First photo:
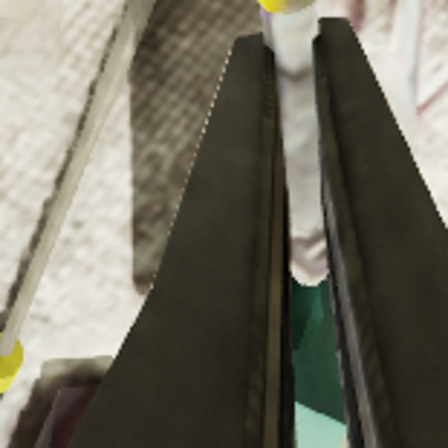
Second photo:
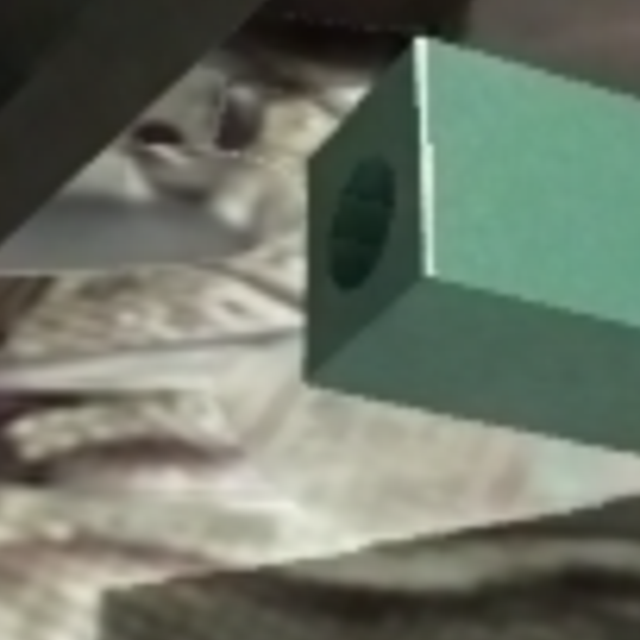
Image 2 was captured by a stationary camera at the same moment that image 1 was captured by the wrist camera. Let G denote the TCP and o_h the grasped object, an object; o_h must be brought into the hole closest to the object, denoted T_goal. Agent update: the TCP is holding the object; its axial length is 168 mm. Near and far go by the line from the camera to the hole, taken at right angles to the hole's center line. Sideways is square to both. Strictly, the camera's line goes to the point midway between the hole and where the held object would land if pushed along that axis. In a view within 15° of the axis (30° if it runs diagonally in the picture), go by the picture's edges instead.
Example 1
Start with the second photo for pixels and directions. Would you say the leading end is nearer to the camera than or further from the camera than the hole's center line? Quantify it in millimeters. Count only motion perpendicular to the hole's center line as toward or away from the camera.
Further, 3.7 mm
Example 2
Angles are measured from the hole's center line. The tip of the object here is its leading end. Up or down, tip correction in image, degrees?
Down 13°
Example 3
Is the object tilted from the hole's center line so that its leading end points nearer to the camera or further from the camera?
Further
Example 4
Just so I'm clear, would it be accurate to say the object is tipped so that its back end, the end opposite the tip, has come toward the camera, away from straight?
Yes
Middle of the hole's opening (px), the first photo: (285, 301)
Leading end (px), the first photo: (310, 269)
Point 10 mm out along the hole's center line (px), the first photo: (297, 264)
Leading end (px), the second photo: (298, 204)
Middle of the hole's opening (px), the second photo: (360, 223)
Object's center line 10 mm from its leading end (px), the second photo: (177, 205)
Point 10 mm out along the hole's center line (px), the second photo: (239, 192)
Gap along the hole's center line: 3.7 mm
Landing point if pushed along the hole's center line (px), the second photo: (342, 215)
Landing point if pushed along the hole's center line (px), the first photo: (306, 282)
